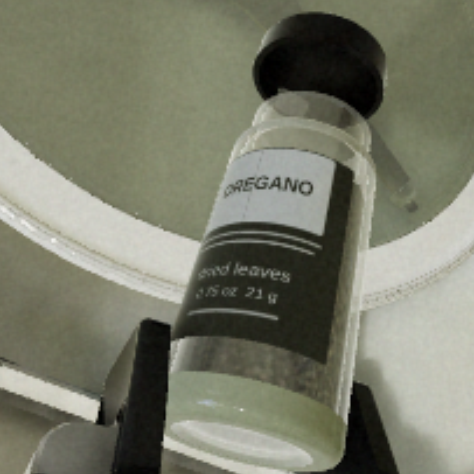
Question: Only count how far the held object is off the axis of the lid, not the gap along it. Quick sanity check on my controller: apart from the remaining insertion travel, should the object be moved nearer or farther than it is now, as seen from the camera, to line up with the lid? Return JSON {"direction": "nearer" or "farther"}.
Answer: {"direction": "nearer"}
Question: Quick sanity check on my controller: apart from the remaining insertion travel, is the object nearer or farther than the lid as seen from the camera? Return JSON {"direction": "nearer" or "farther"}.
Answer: {"direction": "farther"}
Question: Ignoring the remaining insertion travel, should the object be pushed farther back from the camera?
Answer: No.
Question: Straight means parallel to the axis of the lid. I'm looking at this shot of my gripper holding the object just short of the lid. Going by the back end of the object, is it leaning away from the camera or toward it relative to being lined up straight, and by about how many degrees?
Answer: Toward the camera, 2°
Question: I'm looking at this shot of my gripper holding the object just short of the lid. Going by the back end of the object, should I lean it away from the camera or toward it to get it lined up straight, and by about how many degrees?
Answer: Away from the camera, 2°
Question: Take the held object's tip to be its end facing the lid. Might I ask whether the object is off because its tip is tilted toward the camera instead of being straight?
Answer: No
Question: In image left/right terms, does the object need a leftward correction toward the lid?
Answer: Yes
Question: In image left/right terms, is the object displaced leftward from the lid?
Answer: No
